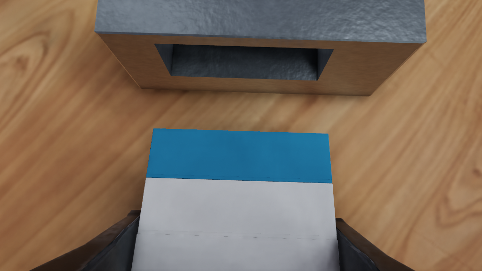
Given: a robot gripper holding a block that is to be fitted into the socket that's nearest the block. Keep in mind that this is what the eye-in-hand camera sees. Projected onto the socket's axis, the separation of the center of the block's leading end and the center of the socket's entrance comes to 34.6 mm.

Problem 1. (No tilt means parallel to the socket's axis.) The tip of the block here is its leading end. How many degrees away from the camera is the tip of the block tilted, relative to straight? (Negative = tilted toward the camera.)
16°
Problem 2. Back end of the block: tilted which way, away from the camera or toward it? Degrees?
Toward the camera, 16°
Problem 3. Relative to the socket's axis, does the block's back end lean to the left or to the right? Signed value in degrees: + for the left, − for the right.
0
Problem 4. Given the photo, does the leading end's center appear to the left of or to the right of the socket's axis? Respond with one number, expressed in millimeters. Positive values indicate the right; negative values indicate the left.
0.0
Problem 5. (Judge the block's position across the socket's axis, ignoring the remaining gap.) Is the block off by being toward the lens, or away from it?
Away from the lens, 4.2 mm.
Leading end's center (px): [240, 149]
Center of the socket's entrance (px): [243, 63]
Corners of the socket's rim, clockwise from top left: [153, 43], [334, 49], [317, 80], [170, 75]
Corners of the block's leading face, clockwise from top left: [153, 128], [328, 133], [313, 167], [166, 163]
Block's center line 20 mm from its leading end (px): [238, 198]
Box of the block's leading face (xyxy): [153, 128, 328, 167]
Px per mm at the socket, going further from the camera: 0.9
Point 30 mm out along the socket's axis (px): [241, 136]
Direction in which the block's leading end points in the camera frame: [0.03, -0.89, 0.46]
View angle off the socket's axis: 68 deg
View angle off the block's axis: 65 deg
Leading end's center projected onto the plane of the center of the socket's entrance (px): [243, 67]
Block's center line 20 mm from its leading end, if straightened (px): [238, 200]
